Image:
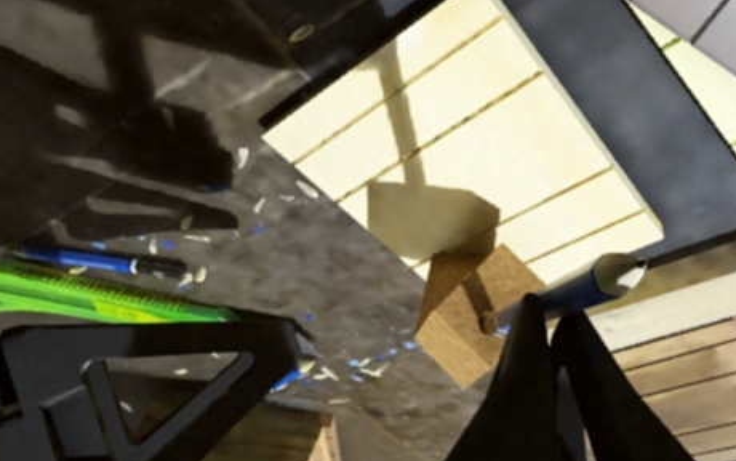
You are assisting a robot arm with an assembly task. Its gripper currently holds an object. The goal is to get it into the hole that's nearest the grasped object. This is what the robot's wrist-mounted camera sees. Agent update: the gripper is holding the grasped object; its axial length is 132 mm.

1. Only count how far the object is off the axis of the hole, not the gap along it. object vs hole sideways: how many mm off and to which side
1.2 mm, right

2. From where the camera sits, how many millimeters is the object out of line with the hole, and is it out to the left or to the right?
1.2 mm, to the right

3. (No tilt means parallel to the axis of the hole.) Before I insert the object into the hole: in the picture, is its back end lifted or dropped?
Dropped

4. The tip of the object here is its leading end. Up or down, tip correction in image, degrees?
Down 12°

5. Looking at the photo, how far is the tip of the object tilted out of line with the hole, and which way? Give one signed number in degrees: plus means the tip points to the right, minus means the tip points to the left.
6°

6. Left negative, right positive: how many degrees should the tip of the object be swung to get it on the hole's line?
-6°

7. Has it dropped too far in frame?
Yes

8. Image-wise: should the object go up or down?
Up
